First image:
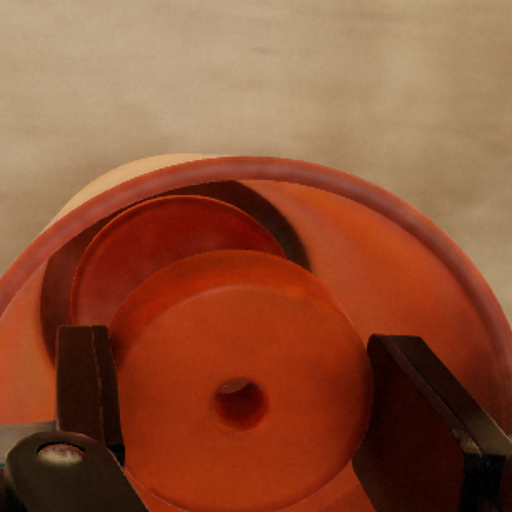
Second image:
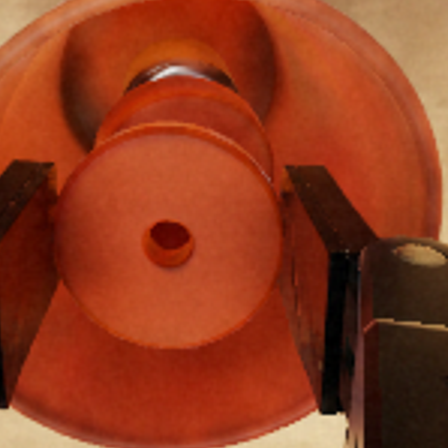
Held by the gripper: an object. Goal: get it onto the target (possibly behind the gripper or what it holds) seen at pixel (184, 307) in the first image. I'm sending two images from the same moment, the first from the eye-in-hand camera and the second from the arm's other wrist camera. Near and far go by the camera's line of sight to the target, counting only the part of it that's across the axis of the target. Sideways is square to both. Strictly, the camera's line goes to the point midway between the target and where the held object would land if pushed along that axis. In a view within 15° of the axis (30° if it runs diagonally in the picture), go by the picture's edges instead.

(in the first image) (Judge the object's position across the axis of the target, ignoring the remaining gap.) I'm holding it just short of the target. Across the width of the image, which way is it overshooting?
To the right.
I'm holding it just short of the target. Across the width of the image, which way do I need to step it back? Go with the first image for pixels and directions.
To the left.
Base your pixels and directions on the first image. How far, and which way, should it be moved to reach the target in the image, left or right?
2.8 mm left
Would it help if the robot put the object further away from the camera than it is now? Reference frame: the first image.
No
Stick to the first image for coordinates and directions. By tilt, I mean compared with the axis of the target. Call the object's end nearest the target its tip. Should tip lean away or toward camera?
away
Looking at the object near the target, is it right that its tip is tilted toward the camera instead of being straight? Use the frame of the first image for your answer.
Yes
